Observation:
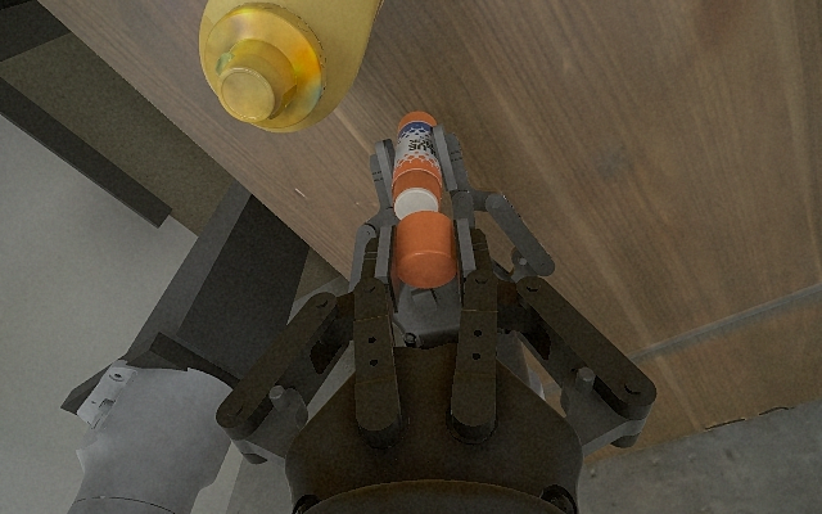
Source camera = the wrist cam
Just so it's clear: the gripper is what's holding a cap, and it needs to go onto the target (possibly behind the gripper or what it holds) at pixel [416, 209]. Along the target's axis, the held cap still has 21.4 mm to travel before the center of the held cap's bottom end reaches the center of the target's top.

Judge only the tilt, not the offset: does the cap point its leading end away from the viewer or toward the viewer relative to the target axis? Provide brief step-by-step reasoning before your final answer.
If it were straight, the cap would be seen about 37° from end-on
It's seen about 48° from end-on
Its rear end leans 48 - 37 = 11° away from the viewer, so its leading end points toward the viewer
Answer: Toward
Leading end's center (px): (425, 230)
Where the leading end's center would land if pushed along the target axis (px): (424, 205)
